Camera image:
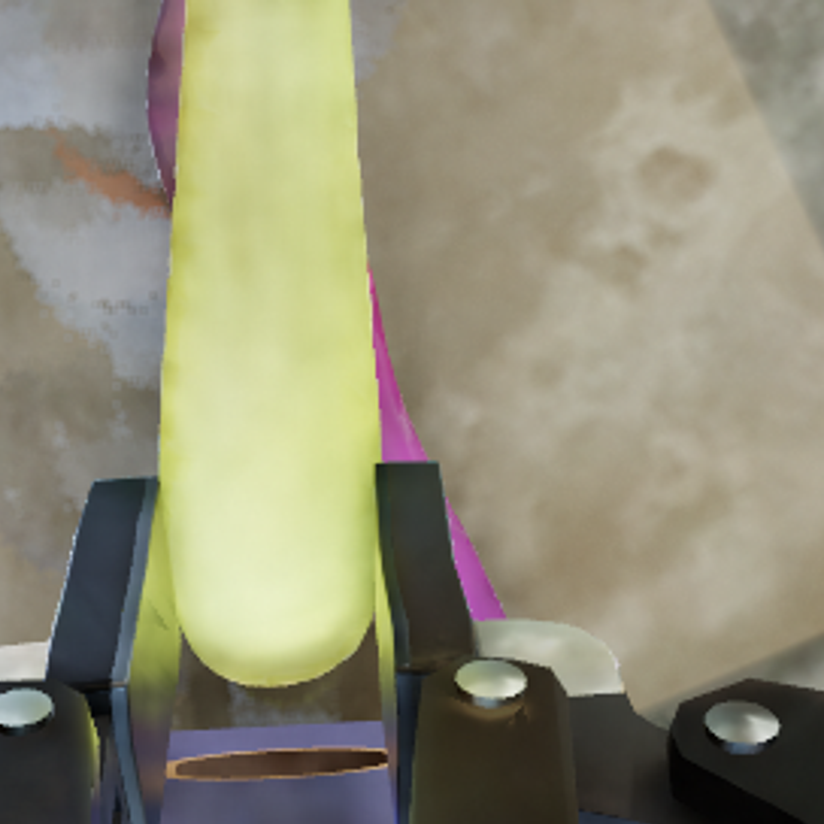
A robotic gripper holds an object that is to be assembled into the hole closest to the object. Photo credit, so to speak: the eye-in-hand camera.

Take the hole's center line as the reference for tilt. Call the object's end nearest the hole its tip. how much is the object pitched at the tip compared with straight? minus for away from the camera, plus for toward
-8°

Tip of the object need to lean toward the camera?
Yes

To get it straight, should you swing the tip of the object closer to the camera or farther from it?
closer
